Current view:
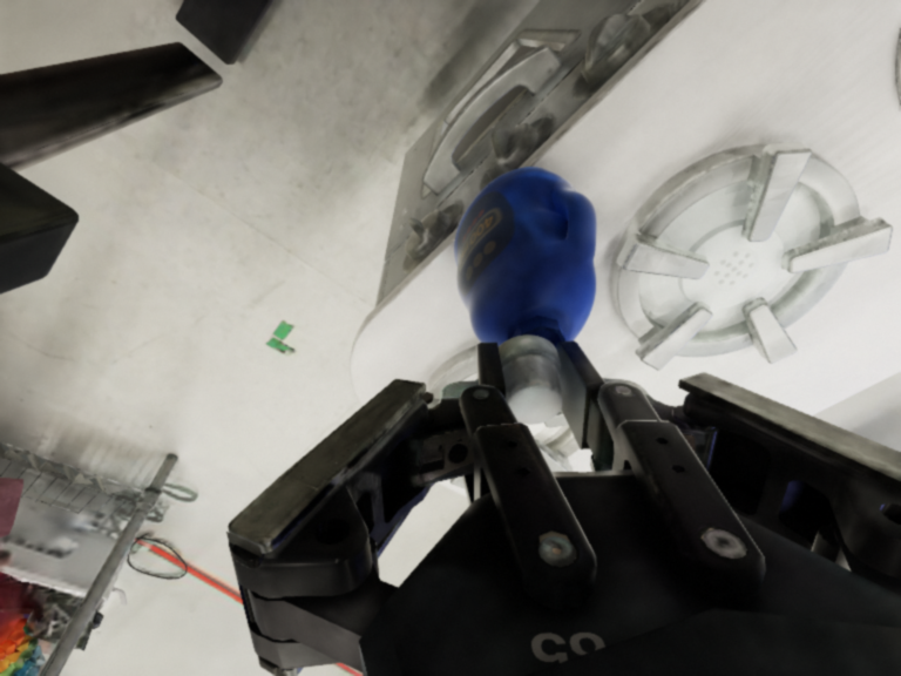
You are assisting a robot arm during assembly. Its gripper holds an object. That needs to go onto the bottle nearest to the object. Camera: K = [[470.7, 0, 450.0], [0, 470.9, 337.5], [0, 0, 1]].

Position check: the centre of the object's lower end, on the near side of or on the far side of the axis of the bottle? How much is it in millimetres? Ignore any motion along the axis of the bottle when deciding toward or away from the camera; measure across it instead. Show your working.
Leading end at [524, 360], bottle at [540, 347]
Gap along the axis ≈ 2.4 mm
Pushed straight on, it lands at [523, 356]
Its miss has a component of 4.3 px to the far side
Scale that way ≈ 2.05 px/mm
Offset = 4.3 / 2.05 = 2.1 mm
Answer: Far side, 2.1 mm
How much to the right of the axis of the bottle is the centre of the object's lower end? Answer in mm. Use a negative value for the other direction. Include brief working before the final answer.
Leading end at [524, 360], bottle at [540, 347]
Gap along the axis ≈ 2.4 mm
Pushed straight on, it lands at [523, 356]
Its miss has a component of 18.7 px left
Scale that way ≈ 2.73 px/mm
Offset = 18.7 / 2.73 = 6.8 mm
Answer: -6.8
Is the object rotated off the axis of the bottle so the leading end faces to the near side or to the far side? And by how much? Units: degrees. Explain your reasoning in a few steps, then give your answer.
If it were straight, the object would be seen about 41° from end-on
It's seen about 41° from end-on
Its back end leans 41 - 41 = 0°
Answer: 0 degrees
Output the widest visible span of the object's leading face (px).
67 px
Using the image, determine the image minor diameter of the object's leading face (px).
50 px
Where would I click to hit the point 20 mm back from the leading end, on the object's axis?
[533, 398]
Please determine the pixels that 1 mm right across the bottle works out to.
2.8
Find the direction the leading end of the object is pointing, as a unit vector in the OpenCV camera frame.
[-0.02, -0.60, 0.80]
